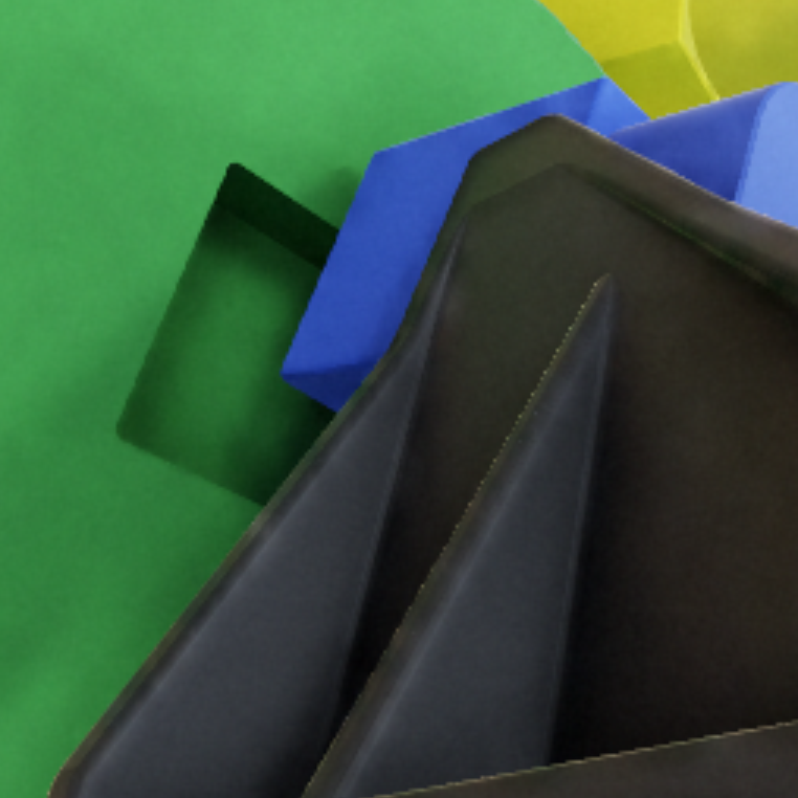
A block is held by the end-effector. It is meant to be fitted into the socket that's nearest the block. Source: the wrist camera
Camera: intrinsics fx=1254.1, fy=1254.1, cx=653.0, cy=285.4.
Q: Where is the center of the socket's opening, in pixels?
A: [409, 421]
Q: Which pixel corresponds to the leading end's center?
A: [512, 384]
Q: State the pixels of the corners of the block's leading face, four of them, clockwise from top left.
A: [374, 148], [681, 388], [631, 587], [276, 377]
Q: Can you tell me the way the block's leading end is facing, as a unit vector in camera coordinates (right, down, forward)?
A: [-0.76, 0.14, 0.63]
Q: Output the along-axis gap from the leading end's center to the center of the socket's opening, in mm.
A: 2.4
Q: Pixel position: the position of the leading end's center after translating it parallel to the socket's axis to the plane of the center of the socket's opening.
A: [500, 387]
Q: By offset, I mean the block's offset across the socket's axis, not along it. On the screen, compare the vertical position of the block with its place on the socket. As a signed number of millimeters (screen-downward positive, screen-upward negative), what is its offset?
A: -1.6 mm
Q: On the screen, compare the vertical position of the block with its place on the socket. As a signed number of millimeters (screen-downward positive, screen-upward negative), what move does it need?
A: +1.6 mm
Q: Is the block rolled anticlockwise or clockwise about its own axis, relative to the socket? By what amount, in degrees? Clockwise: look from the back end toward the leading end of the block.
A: 1° clockwise
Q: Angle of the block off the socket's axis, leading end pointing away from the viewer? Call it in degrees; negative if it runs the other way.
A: 1
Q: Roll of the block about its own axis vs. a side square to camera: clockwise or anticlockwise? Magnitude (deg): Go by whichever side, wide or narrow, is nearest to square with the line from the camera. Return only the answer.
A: 33° clockwise
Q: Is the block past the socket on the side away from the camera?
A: Yes
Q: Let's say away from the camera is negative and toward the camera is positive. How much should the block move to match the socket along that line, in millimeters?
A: +16.1 mm
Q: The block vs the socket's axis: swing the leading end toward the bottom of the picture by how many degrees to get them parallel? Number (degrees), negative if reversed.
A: 4
